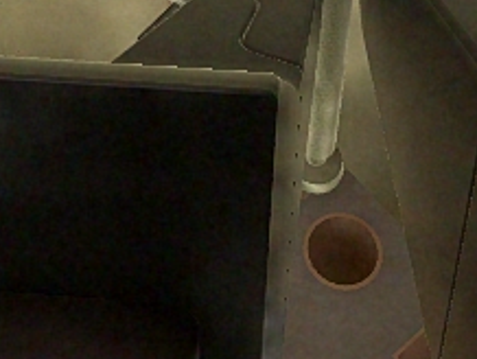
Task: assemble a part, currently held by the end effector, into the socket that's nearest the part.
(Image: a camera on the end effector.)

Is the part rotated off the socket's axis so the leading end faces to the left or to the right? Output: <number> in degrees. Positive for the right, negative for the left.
-5
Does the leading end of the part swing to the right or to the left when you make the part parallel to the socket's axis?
right
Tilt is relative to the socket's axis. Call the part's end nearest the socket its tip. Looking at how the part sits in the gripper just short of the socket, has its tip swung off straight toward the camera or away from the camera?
Its tip has swung 7° away from the camera.
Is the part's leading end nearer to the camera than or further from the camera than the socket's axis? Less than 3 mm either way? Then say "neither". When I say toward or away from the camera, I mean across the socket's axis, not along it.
neither
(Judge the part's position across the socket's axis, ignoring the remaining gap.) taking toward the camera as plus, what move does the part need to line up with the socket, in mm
-1.2 mm
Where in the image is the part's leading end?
[314, 171]
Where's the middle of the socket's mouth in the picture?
[342, 249]
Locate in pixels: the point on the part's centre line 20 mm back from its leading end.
[322, 100]
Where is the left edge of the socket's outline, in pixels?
[307, 246]
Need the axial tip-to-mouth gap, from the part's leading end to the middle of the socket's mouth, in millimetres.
21.7 mm
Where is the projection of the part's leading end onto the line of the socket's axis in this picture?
[343, 168]
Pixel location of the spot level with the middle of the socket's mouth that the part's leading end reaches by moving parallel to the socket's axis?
[315, 253]
